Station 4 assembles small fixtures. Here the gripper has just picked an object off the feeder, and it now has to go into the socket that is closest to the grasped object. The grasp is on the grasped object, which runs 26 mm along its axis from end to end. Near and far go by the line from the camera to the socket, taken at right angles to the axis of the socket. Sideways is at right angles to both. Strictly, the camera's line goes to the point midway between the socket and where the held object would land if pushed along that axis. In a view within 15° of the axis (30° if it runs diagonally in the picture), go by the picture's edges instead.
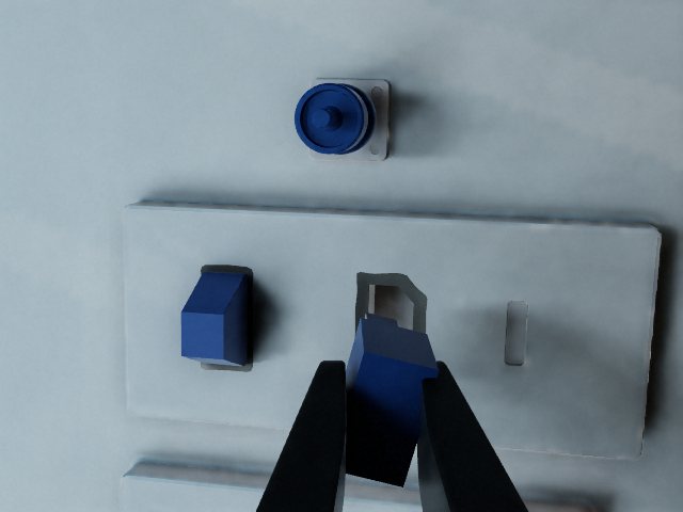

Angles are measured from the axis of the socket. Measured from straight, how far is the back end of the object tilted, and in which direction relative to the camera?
2°, away from the camera
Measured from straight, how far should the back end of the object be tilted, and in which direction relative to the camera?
2°, toward the camera
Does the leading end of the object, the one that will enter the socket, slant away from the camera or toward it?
toward
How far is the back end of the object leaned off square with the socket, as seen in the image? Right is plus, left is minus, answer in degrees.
11°
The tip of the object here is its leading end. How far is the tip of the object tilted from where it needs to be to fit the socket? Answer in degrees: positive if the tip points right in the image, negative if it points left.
-11°
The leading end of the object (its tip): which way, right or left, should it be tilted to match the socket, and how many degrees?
Right, 11°
